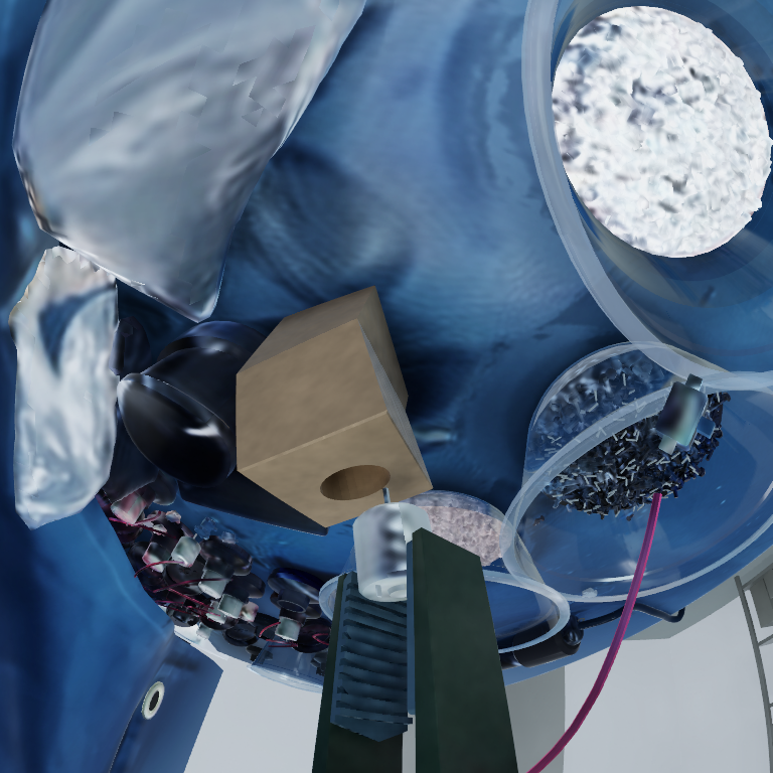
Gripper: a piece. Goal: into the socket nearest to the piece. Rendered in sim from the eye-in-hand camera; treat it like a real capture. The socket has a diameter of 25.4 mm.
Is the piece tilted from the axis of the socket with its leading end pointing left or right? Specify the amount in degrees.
Right, 6°
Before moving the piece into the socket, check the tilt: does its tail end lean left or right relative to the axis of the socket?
Left
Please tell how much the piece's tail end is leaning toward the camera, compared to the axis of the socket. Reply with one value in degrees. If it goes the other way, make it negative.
+10
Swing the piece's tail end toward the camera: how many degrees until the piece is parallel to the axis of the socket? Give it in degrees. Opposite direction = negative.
-10
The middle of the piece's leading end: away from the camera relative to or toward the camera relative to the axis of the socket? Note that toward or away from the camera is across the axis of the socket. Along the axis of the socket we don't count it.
Toward
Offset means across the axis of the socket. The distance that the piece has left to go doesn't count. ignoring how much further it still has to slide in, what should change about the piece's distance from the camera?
make it farther
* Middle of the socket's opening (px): (355, 484)
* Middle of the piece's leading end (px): (385, 489)
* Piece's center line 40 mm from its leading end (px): (403, 601)
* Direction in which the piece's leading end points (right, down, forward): [-0.13, -0.63, 0.77]
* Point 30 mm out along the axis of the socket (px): (375, 564)
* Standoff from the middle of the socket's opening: 6.7 mm
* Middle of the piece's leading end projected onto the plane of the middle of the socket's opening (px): (380, 472)
